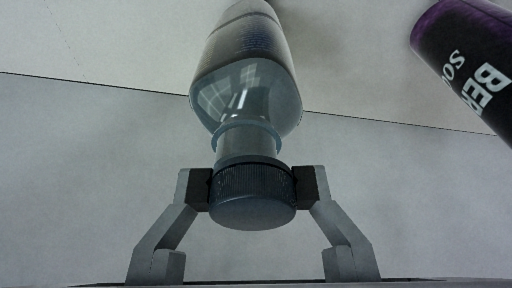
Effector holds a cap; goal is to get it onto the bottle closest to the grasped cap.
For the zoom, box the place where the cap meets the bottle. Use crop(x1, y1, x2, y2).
crop(160, 110, 300, 250)
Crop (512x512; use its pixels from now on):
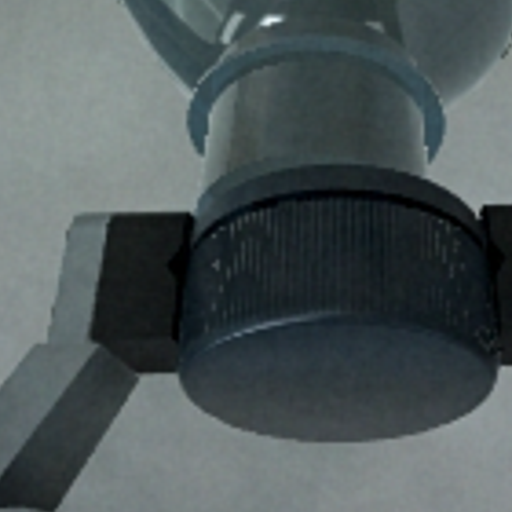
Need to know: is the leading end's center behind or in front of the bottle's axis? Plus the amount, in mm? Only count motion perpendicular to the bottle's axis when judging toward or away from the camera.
0.4 mm in front
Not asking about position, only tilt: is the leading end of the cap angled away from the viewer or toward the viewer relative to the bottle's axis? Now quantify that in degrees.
1° away
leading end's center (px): (338, 252)
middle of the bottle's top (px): (313, 225)
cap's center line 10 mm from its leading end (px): (338, 321)
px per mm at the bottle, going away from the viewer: 3.9
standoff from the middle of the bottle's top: 4.4 mm
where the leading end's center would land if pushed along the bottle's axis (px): (339, 224)
